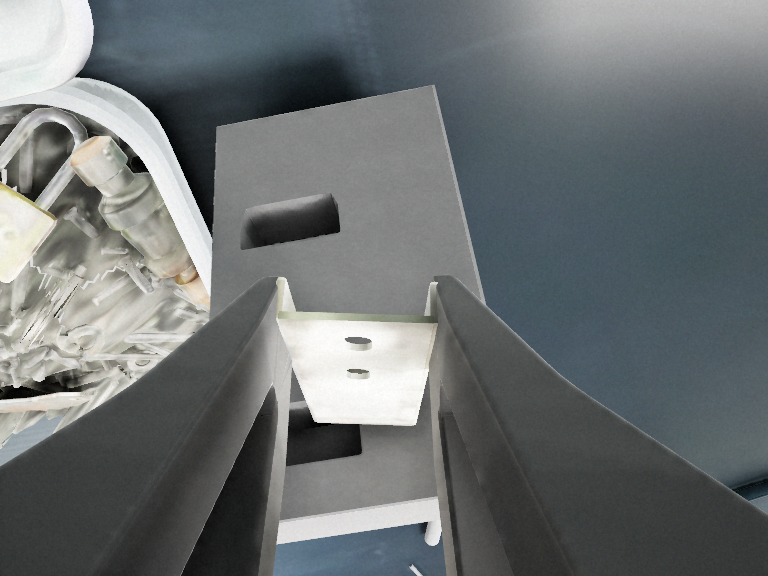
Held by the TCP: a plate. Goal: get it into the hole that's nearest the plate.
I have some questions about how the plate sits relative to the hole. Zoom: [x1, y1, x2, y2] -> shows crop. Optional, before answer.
[130, 126, 580, 576]
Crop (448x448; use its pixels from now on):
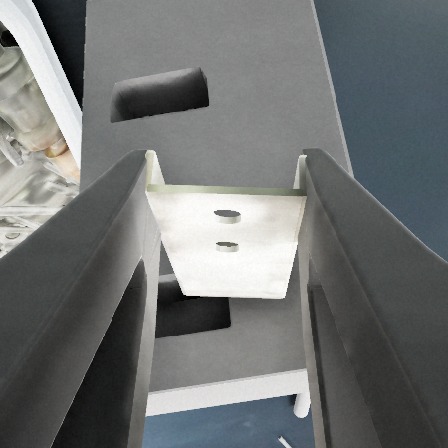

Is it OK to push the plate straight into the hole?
Not yet. Swing the plate's back end 9° left and 6° up in the image, pivoting on its leading end. Turn it 9° counterclockwise, as seen from its back end. Shift the plate 16 mm left and 3 mm down in the image. Then slide it straight in.

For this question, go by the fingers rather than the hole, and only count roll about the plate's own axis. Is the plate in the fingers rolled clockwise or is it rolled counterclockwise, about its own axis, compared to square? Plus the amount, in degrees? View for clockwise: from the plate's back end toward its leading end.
clockwise, 3°
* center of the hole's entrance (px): (167, 304)
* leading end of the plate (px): (234, 278)
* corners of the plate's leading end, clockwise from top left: (186, 257), (284, 261), (284, 298), (183, 295)
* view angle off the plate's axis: 15°
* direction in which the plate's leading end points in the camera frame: [-0.01, 0.43, 0.90]
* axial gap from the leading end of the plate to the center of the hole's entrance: 7 mm
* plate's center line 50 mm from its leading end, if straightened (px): (173, 149)
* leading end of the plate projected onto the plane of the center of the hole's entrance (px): (239, 289)
